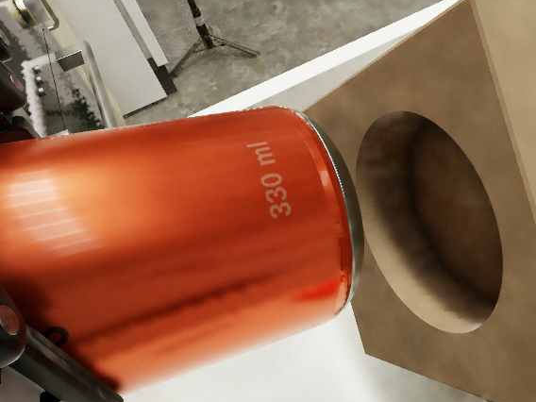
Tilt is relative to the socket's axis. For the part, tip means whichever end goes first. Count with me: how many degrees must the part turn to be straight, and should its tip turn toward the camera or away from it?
2 degrees, away from the camera.
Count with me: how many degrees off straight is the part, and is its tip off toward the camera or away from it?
2 degrees, toward the camera.
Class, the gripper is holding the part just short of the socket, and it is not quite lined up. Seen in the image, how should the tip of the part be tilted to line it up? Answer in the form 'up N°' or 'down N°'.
up 3°
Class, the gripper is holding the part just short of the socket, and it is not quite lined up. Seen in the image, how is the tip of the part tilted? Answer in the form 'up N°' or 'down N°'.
down 3°
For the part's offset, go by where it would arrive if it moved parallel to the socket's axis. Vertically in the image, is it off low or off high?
High
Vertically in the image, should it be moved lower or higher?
Lower
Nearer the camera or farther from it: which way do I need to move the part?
Nearer the camera.
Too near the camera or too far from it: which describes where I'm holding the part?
Too far from it.
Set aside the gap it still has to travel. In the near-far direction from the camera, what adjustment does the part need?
Move it nearer the camera.
